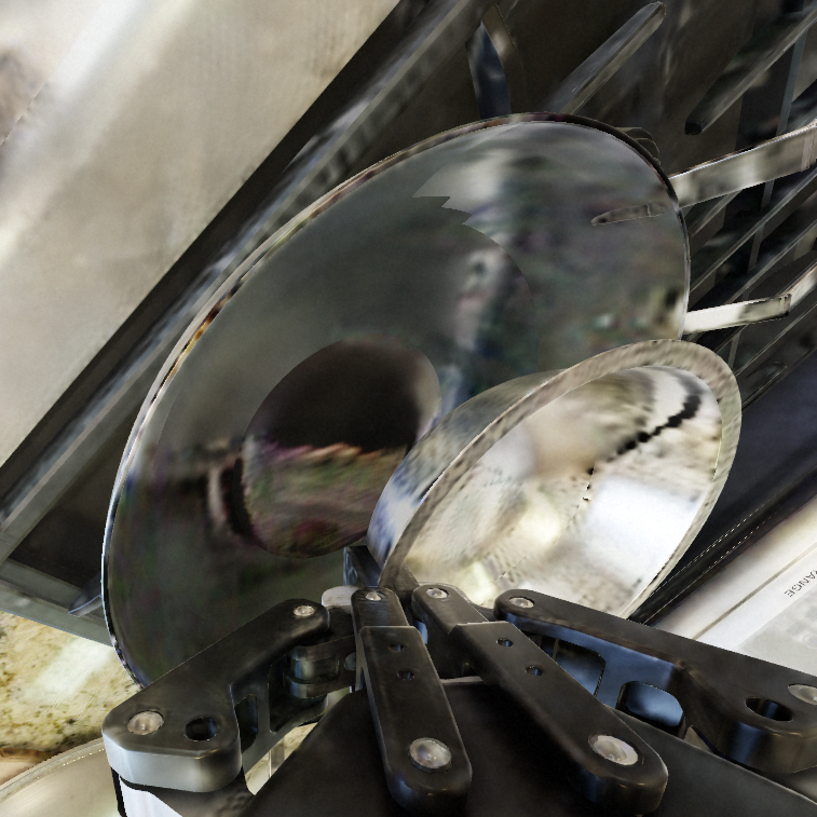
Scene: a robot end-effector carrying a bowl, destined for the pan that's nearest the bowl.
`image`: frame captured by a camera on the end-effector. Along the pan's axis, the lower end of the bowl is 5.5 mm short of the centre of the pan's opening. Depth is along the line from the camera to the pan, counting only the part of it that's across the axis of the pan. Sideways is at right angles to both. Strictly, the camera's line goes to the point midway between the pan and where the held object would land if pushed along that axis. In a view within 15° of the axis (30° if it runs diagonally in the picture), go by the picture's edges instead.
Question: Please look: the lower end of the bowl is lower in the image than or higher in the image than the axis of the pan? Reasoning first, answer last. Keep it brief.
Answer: Leading end at [457, 497], pan at [419, 531]
Gap along the axis ≈ 5.5 mm
Pushed straight in, it lands at [448, 490]
Its miss has a component of 49.9 px up in the image
Scale that way ≈ 2.49 px/mm
Offset = 49.9 / 2.49 = 20.0 mm
Answer: Higher
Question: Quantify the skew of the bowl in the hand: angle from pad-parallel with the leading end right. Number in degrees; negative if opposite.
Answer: -19
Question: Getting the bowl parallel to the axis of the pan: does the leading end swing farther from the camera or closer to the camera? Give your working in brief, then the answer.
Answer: Leading end at [457, 497]
30 mm back along its center line: [512, 536]
If it were straight, that would be at [517, 540]
The difference has a component of 5.4 px closer to the camera
At about 1.2 px/mm, that's 5.4 / 1.2 = 4.5 mm
Its rear end leans asin(4.5 / 30) = 9° that way, so its leading end points farther from the camera
Answer: Closer
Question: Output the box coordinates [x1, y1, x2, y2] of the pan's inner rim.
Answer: [108, 129, 669, 729]
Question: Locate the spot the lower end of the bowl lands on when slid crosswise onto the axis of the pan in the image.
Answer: [428, 538]
